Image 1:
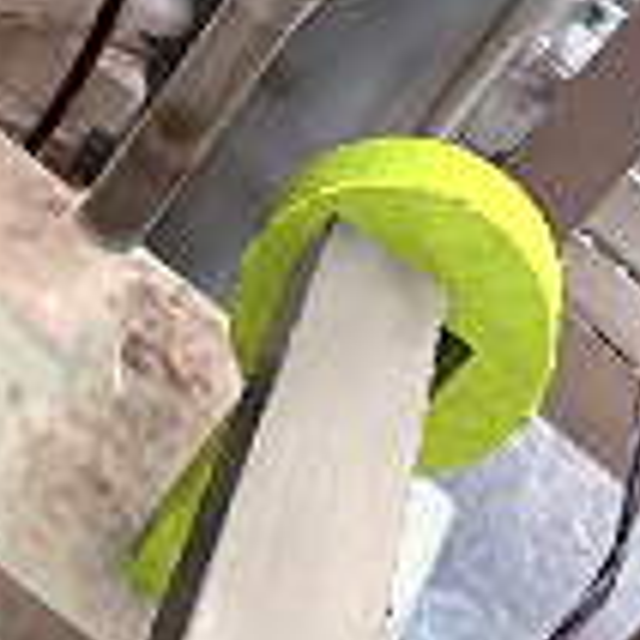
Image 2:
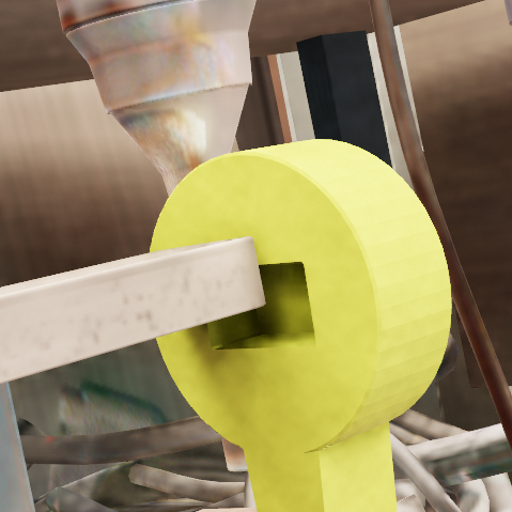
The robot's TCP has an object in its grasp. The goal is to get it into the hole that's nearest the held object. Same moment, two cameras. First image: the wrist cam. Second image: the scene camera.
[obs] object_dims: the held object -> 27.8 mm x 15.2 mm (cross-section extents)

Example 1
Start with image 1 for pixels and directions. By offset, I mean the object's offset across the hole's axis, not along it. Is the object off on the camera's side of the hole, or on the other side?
the camera's side
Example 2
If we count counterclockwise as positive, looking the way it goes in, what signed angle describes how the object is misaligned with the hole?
3°
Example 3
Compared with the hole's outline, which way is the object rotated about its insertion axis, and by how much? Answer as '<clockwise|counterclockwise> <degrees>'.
counterclockwise 3
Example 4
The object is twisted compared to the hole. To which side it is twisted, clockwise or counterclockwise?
Counterclockwise
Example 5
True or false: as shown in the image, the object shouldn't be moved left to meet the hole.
True
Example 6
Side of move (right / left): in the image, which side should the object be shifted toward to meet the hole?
Right
